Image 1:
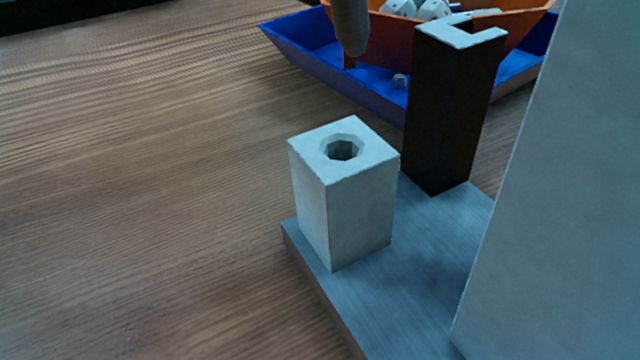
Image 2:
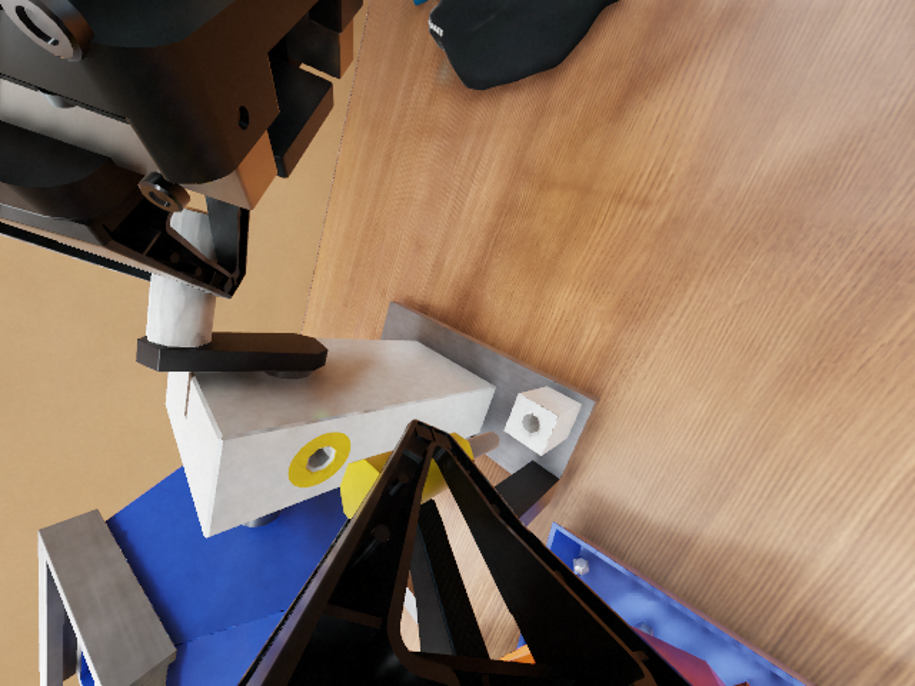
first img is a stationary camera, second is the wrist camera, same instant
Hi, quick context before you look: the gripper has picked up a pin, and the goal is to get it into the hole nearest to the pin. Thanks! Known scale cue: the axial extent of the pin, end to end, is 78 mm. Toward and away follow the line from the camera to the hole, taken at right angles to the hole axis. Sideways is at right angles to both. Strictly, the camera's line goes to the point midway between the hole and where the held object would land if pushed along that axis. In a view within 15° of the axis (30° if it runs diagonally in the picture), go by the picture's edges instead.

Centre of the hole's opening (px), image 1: [341, 146]
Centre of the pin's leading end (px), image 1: [355, 53]
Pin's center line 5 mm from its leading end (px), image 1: [352, 32]
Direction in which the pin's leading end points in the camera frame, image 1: [0.19, 0.73, 0.65]
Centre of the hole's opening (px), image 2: [529, 423]
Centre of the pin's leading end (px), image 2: [495, 438]
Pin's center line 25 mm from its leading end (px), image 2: [469, 449]
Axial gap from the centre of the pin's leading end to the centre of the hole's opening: 28.2 mm
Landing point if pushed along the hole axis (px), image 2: [523, 426]
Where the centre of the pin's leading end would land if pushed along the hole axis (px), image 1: [355, 147]

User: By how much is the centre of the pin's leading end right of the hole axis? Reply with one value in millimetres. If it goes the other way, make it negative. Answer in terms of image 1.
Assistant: 4.1

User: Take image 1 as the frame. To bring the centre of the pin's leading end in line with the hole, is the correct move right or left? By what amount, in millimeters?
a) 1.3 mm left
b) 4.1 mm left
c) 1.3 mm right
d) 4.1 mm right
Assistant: b

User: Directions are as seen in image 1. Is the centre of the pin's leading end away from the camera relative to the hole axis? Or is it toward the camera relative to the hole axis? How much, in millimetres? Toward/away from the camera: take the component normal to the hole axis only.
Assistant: 0.7 mm toward

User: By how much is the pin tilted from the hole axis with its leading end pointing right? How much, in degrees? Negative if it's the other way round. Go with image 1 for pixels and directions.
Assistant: 8

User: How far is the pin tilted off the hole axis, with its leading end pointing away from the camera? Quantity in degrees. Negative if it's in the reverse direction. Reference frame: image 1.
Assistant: 0

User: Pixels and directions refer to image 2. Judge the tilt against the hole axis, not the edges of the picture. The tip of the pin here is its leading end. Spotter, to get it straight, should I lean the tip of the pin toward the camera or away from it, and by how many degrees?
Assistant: Toward the camera, 8°

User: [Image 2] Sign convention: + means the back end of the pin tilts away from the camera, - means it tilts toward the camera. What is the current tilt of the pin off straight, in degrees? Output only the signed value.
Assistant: -8
